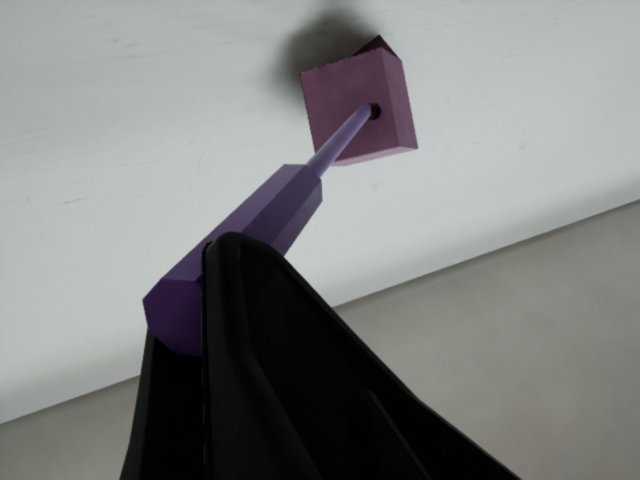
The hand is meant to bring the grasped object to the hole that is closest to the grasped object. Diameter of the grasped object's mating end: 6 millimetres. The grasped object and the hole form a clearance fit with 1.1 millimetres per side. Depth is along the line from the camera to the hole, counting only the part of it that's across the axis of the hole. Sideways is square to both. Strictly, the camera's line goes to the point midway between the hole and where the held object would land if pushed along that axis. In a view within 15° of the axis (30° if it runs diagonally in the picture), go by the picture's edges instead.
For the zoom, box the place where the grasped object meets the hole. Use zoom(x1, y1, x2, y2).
zoom(310, 50, 410, 150)
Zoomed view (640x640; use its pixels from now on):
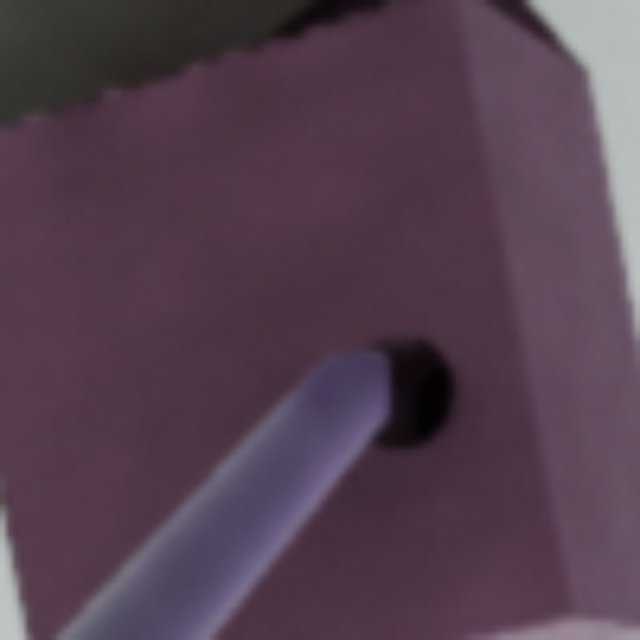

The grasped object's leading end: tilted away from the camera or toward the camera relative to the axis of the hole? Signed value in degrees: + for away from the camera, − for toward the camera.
14

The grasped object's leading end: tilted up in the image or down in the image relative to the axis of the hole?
Up
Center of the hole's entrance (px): (399, 392)
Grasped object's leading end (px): (376, 363)
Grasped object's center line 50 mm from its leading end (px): (245, 514)
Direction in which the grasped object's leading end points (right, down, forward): [0.24, -0.40, 0.89]
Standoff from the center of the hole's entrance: 3.3 mm
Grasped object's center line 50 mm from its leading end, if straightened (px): (115, 278)
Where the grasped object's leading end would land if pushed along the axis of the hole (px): (390, 367)
